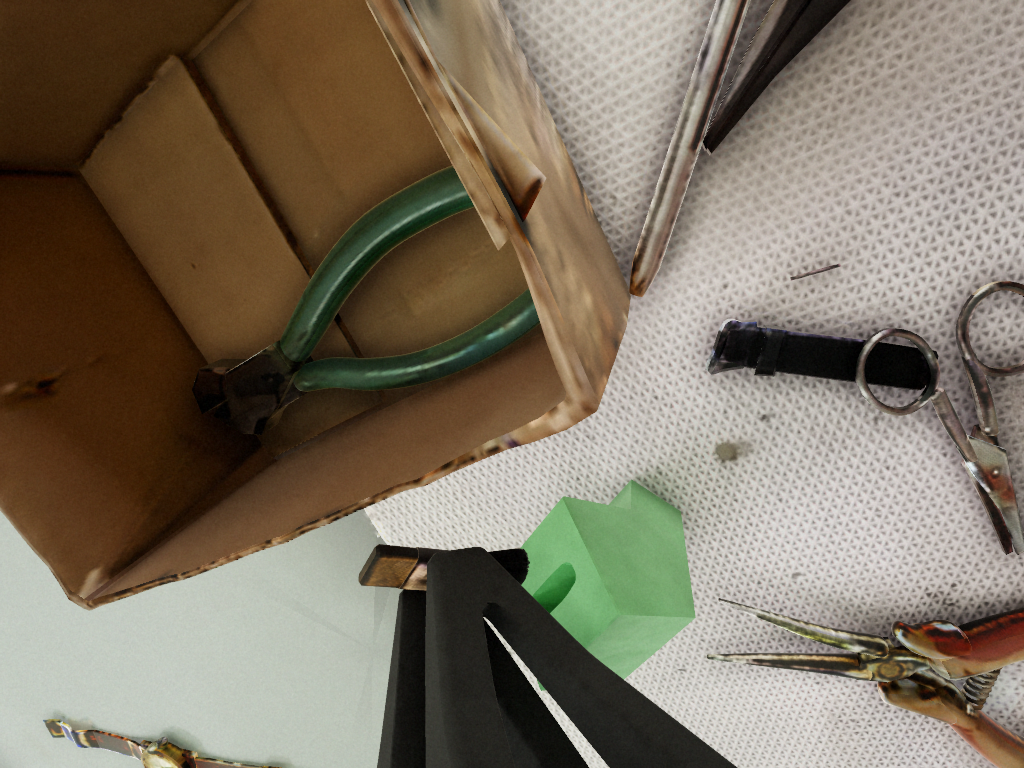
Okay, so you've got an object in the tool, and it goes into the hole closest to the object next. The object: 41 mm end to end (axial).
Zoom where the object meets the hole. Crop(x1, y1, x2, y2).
crop(250, 358, 660, 768)
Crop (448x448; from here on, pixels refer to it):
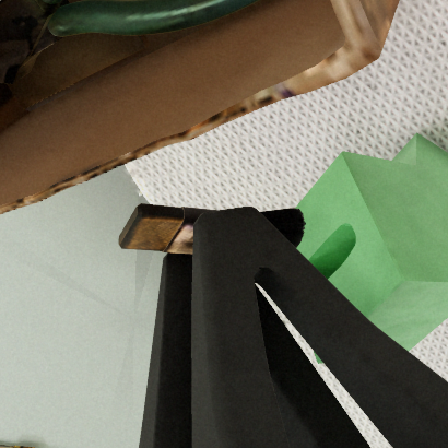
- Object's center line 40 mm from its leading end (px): (131, 226)
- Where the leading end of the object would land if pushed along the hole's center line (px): (347, 244)

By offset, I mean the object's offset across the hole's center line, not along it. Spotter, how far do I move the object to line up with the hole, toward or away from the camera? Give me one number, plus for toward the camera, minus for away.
-7.0 mm
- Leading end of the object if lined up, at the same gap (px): (278, 253)
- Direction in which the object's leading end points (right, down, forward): [0.84, 0.25, 0.49]
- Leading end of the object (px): (296, 239)
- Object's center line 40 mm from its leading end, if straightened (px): (135, 226)

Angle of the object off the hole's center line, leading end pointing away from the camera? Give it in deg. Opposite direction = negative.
-3
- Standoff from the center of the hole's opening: 16.3 mm

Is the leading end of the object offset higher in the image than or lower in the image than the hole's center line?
Higher

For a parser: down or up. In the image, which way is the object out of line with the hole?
up
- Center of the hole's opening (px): (329, 257)
